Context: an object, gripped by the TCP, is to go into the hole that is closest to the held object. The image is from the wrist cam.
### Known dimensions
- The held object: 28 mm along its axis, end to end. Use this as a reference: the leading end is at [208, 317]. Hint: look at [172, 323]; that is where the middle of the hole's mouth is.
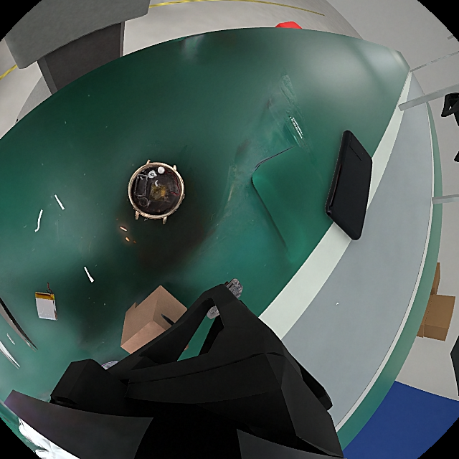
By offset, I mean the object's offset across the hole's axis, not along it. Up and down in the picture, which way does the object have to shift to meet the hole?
Up

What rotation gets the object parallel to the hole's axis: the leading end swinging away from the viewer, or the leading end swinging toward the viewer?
Away

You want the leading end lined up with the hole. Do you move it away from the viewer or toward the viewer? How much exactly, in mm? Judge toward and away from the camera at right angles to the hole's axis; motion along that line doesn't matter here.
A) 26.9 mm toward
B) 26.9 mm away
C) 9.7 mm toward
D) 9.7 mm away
C

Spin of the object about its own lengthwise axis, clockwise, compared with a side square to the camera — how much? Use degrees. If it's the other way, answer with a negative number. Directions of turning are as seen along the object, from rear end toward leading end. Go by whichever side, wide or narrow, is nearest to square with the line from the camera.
-30

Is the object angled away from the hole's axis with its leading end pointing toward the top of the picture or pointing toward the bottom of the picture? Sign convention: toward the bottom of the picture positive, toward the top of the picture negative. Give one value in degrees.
7

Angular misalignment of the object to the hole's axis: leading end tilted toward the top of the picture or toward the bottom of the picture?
Down

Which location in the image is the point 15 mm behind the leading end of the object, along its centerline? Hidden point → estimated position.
[225, 298]

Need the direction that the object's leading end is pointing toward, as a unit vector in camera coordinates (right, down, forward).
[-0.67, 0.70, -0.25]

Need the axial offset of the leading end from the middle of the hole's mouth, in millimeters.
15.8

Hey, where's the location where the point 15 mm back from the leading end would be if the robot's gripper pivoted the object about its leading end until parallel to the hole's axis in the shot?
[227, 301]

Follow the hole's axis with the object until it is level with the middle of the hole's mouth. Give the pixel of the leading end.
[189, 332]
